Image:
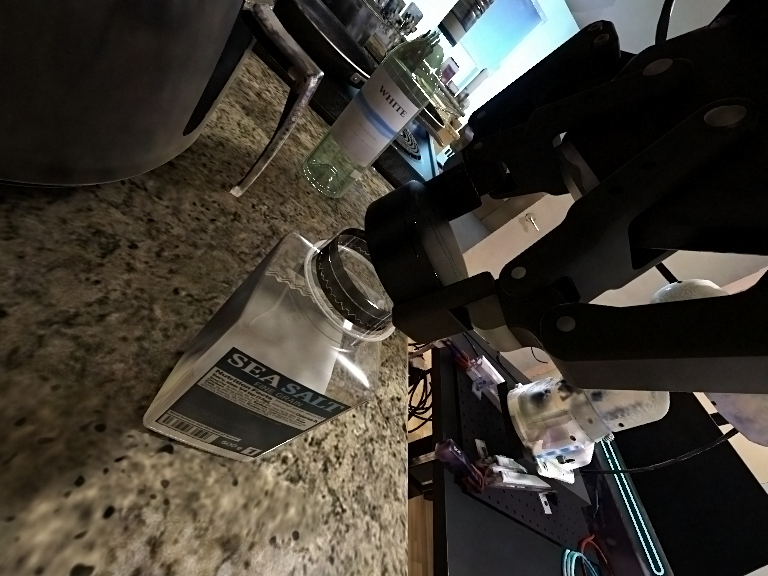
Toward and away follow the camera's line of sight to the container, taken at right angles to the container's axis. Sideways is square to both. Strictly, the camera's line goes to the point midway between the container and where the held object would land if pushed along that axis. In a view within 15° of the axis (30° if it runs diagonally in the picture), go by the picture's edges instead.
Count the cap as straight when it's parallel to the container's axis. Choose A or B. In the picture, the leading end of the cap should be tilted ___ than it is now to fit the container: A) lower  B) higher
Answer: A

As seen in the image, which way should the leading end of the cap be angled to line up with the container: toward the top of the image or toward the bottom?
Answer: bottom

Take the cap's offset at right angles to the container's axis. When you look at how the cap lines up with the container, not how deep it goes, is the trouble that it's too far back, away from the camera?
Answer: No

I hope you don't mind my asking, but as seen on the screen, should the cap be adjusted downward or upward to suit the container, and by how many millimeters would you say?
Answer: Upward, 3.9 mm

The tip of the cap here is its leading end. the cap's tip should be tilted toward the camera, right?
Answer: no

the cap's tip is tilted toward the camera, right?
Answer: yes

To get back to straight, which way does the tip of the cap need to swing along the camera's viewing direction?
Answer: Away from the camera
